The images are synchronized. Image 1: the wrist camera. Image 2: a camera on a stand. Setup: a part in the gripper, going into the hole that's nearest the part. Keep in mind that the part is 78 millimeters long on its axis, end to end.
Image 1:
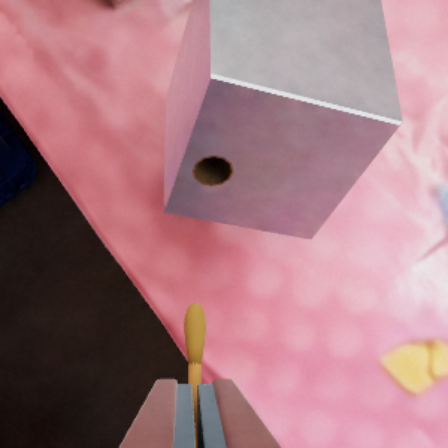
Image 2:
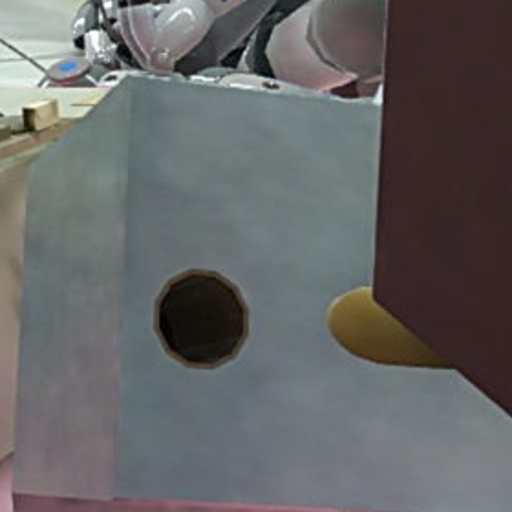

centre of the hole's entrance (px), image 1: [212, 171]
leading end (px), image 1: [195, 303]
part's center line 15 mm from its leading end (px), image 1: [195, 371]
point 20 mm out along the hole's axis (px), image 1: [214, 242]
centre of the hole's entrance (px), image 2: [201, 319]
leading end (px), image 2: [341, 315]
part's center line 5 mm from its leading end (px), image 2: [382, 326]
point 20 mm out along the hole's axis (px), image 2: [296, 290]
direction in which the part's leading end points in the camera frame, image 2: [-0.25, -0.12, 0.96]
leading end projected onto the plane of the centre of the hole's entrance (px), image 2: [167, 358]
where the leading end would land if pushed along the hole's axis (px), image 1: [195, 180]
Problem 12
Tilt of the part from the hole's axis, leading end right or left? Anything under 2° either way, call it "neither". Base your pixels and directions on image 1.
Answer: neither
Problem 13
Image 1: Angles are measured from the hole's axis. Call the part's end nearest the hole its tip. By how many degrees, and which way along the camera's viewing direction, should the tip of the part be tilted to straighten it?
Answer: 14° away from the camera
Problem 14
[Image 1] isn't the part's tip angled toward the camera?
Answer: yes
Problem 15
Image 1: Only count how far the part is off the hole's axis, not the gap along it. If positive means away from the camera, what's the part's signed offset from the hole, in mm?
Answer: +3 mm
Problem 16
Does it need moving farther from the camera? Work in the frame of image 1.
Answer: No.
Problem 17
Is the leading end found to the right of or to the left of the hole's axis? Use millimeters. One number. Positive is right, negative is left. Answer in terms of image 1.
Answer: -4
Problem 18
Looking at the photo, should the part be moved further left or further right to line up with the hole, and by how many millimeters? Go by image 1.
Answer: Further right, 4 mm
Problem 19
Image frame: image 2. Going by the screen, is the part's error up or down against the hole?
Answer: The error is down on the screen.
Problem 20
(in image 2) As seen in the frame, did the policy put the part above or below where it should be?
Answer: Below
